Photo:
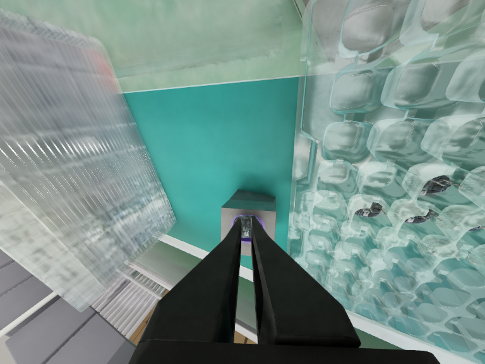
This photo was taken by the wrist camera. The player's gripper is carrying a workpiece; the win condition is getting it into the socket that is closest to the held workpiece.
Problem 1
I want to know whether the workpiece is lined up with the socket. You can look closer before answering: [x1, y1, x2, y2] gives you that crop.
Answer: [200, 180, 300, 280]
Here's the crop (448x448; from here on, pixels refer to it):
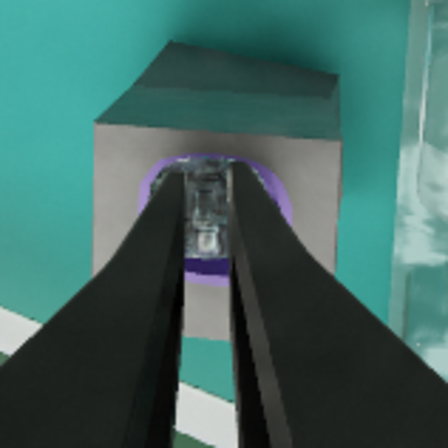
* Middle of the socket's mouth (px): (212, 220)
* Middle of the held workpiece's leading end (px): (207, 207)
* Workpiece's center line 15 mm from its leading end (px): (207, 243)
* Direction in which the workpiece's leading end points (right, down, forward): [0.03, -0.11, 0.99]
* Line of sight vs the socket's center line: 25°
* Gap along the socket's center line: 8.1 mm
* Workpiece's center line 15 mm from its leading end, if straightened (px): (197, 242)
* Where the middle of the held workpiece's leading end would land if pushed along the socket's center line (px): (211, 191)
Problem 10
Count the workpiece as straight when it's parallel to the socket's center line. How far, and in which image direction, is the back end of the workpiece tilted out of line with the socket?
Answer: 7° to the right
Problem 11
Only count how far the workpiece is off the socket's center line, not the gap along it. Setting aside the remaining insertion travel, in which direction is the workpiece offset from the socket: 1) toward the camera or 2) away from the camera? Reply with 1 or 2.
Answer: 1
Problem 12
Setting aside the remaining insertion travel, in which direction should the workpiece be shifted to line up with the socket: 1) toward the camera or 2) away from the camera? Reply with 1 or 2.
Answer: 2
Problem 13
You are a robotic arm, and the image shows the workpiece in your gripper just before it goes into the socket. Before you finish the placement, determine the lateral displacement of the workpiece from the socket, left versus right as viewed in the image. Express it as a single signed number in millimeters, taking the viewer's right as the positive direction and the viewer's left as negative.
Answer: -1.7 mm
